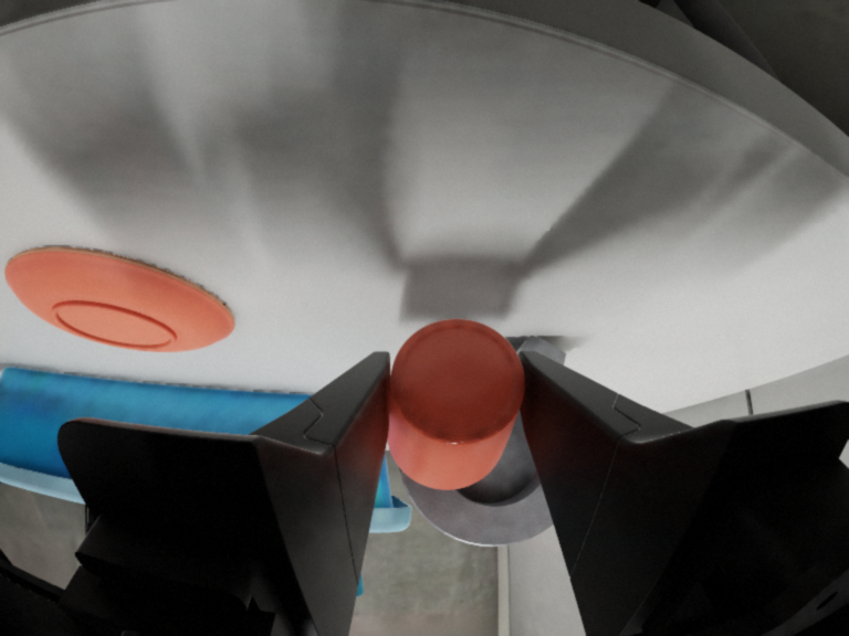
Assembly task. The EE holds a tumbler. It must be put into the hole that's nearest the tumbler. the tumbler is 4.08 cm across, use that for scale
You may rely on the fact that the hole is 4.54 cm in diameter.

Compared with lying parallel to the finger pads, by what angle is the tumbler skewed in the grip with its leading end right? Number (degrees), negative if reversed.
+0.5
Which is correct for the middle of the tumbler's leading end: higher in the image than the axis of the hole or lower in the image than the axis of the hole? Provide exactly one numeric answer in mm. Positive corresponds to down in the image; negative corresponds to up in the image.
-6
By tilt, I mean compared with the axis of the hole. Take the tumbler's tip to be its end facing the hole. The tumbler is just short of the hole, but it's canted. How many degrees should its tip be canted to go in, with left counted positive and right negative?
+1.7°
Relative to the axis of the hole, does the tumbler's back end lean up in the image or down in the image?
up
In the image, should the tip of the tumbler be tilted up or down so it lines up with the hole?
up
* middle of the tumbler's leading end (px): x=446, y=430
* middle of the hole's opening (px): x=497, y=450
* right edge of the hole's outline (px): x=551, y=447
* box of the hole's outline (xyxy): [440, 394, 551, 506]
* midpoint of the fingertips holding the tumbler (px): x=451, y=370
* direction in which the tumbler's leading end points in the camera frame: [0.00, 0.47, 0.88]
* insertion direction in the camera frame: [-0.03, 0.34, 0.94]
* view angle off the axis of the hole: 11.5 deg
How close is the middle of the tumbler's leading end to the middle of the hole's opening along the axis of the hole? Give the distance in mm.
Hard to tell from nearly end-on: roughly 9 to 27 mm. A look from the side would help.
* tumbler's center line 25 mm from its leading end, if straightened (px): x=454, y=423
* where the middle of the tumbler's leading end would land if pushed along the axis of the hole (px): x=441, y=435
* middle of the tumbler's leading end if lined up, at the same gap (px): x=510, y=446
